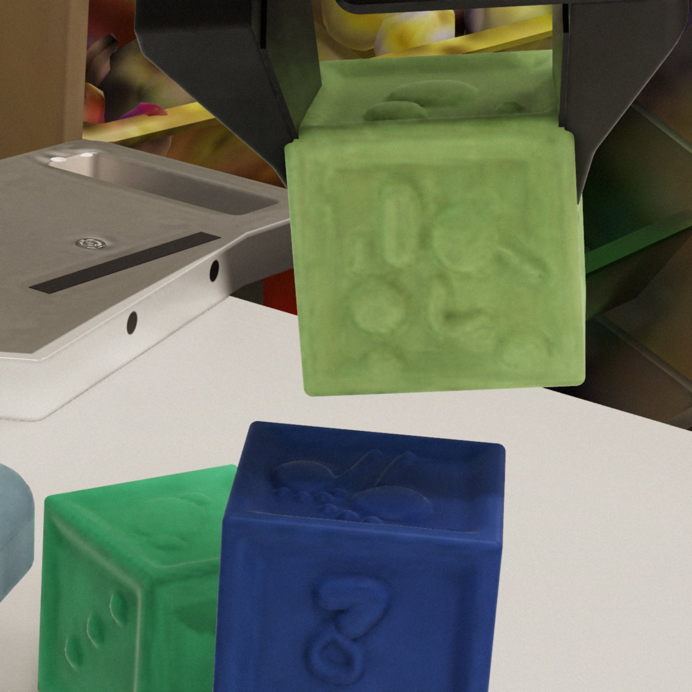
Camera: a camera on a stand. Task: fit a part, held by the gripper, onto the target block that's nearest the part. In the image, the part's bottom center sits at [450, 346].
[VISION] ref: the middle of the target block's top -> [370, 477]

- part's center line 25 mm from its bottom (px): [443, 226]
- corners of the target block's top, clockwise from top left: [249, 417], [505, 441], [503, 543], [221, 517]
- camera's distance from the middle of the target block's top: 52.6 cm
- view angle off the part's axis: 70°
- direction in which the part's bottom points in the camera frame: [0.07, 0.94, 0.33]
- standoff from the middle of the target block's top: 24.1 mm
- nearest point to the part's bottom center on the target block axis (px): [379, 363]
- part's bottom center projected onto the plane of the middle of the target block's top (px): [440, 457]
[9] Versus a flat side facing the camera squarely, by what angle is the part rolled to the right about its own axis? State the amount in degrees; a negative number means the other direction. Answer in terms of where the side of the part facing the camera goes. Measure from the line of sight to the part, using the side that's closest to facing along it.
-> -4
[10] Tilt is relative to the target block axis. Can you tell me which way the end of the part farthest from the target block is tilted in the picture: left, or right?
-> Left
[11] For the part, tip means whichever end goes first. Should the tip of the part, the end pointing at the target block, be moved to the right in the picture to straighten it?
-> No
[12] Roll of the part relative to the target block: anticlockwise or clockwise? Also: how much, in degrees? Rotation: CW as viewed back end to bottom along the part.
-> 1° clockwise
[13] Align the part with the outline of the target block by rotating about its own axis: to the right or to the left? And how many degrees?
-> 1° right
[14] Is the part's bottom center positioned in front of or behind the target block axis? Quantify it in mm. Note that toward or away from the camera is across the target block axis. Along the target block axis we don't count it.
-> 14.1 mm behind
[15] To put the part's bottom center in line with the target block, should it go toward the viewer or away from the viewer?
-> toward
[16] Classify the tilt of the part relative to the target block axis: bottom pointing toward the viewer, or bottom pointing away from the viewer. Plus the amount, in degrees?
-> 1° away
